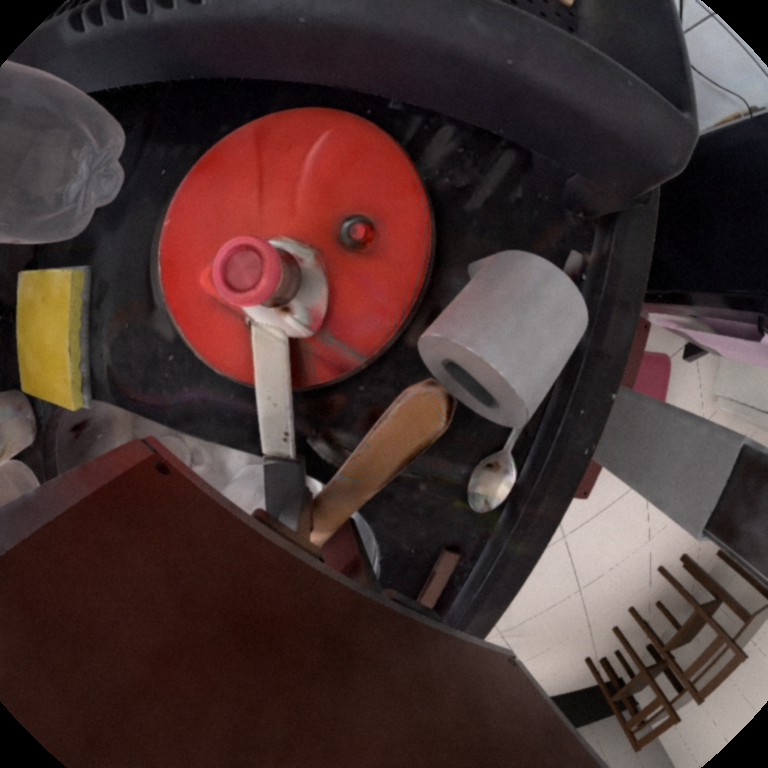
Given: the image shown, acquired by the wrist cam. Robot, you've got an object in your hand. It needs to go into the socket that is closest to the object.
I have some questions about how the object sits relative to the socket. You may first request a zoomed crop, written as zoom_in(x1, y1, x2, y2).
zoom_in(290, 260, 570, 540)
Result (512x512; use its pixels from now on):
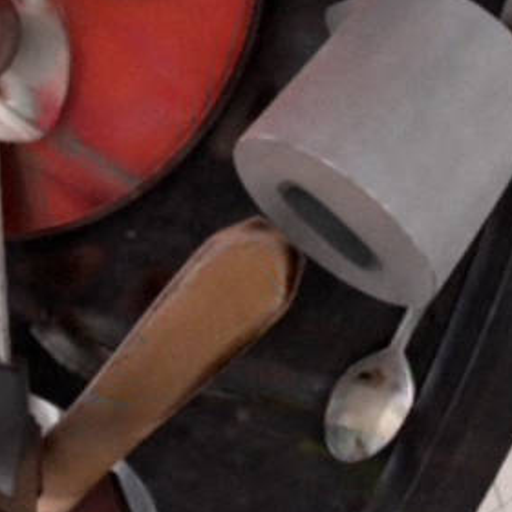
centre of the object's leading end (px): [283, 234]
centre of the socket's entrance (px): [329, 227]
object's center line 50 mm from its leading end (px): [154, 373]
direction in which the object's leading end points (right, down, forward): [0.67, -0.74, -0.07]
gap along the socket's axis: 5.6 mm
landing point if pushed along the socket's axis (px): [296, 218]
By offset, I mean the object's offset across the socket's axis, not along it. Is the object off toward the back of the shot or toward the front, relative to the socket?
Toward the back
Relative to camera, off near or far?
Far
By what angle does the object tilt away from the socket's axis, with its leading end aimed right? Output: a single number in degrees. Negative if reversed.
3
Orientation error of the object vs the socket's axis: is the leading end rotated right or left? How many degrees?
right, 3°
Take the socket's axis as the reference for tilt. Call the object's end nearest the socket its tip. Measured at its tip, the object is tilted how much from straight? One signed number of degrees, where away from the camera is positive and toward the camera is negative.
-14°
